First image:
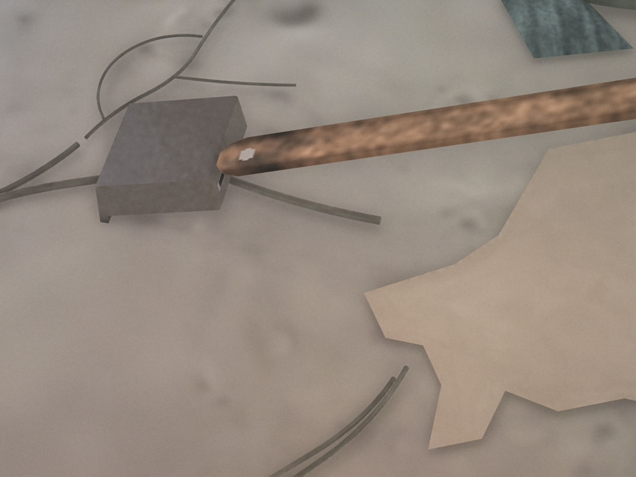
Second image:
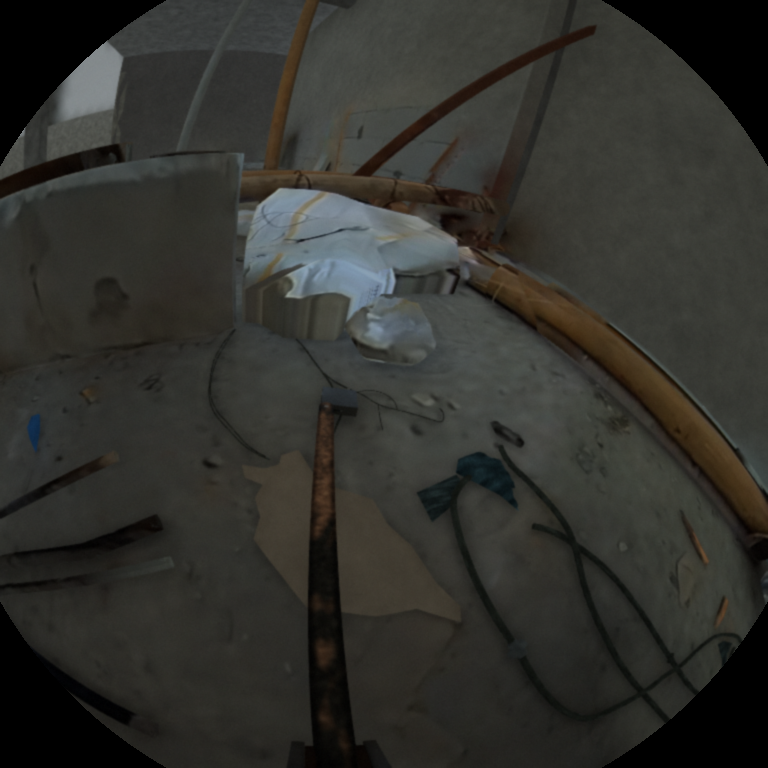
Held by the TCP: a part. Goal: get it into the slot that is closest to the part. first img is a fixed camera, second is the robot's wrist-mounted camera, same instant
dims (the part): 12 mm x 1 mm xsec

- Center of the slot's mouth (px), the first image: [225, 167]
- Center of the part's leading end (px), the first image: [219, 160]
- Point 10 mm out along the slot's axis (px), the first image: [265, 164]
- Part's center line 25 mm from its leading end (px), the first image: [319, 145]
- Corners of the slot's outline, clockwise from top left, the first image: [230, 147], [232, 152], [220, 187], [218, 182]
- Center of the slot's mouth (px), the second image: [333, 410]
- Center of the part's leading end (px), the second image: [326, 402]
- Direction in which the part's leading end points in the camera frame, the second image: [-0.15, -0.38, 0.91]
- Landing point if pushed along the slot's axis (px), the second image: [326, 401]
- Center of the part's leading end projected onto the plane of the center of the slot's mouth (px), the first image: [210, 160]
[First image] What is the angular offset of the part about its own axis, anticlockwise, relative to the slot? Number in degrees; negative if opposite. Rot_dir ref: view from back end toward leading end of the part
+2
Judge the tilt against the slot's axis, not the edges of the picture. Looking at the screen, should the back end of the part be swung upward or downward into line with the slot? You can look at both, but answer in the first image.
downward
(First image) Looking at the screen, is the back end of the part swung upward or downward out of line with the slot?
upward
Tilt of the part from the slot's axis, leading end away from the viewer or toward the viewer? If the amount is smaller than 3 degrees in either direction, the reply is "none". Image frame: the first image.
Away
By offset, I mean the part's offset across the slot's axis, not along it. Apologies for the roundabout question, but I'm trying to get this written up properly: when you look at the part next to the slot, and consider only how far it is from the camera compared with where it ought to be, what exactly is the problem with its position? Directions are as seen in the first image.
It's too close to the camera
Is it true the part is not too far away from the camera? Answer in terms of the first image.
Yes
